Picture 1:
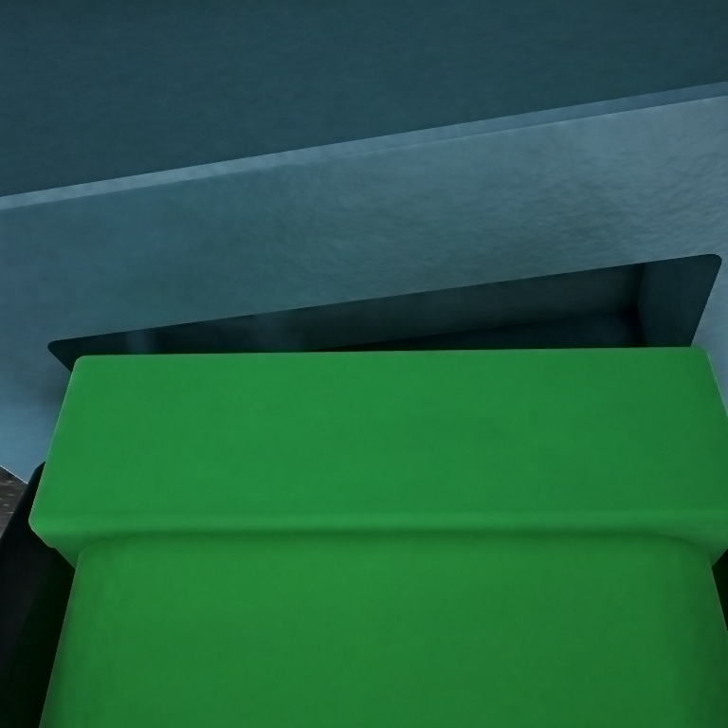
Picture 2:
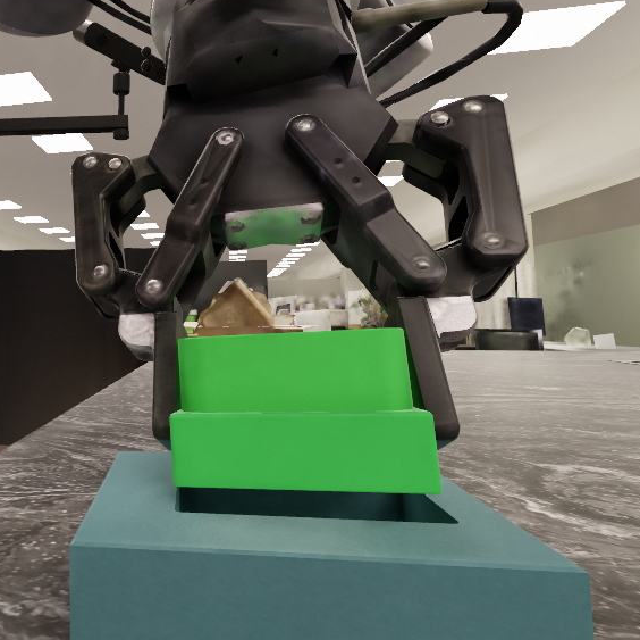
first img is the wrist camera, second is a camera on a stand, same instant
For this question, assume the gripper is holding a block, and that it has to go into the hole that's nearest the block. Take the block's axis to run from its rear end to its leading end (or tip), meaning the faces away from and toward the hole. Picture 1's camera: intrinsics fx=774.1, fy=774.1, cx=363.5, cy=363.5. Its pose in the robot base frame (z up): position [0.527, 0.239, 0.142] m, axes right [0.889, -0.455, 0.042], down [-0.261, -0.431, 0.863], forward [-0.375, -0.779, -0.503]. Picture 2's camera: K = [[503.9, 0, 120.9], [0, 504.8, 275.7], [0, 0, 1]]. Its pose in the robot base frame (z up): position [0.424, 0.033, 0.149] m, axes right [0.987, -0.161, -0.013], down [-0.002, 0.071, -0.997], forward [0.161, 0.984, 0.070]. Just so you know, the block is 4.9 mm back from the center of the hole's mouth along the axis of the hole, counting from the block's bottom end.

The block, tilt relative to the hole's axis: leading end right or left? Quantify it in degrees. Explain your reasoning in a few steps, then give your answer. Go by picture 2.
Leading end at [295, 476]
30 mm back along its center line: [285, 365]
If it were straight, that would be at [291, 366]
The difference has a component of 6.0 px left
At about 3.73 px/mm, that's 6.0 / 3.73 = 1.6 mm
Its rear end leans asin(1.6 / 30) = 3° that way, so its leading end points right
So: right, 3°
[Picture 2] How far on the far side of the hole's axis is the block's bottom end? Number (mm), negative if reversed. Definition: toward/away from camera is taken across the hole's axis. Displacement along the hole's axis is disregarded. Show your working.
Picture 2: leading end at [295, 476], hole at [297, 492]
Picture 1: leading end at [388, 430], hole at [389, 384]
Let g be the gap along the axis, d the offset away from picture 2's camera, and s the offset to the right in picture 2
s ≈ -0.4 mm
In picture 2 it looks 4.0 mm out along the axis: 0.95 g + 0.32 d = 4.0
In picture 1 it looks 5.2 mm out along the axis: 0.88 g - 0.48 d + 0.03 s = 5.2
Solving: g = 4.9 mm, d = -1.9 mm
So: -1.9
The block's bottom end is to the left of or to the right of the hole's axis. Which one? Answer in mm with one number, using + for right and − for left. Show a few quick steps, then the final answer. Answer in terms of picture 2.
Leading end at [295, 476], hole at [297, 492]
Gap along the axis ≈ 4.9 mm
Pushed straight in, it lands at [296, 494]
Its miss has a component of 1.4 px left
Scale that way ≈ 3.84 px/mm
Offset = 1.4 / 3.84 = 0.4 mm
So: -0.4
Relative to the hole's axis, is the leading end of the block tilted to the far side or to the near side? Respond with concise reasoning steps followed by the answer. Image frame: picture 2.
If it were straight, the block would be seen about 73° from end-on
It's seen about 78° from end-on
Its rear end leans 78 - 73 = 5° to the far side, so its leading end points to the near side
So: near side
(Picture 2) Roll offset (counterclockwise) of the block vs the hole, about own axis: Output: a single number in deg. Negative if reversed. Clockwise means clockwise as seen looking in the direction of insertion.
-8
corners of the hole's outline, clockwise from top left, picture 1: [40, 342], [726, 251], [663, 417], [172, 470]
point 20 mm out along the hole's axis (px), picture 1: [401, 554]
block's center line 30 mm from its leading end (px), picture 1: [390, 710]
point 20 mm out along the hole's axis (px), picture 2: [295, 418]
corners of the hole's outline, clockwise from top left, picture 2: [178, 468], [400, 475], [461, 524], [174, 511]
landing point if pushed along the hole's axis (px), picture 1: [386, 392]
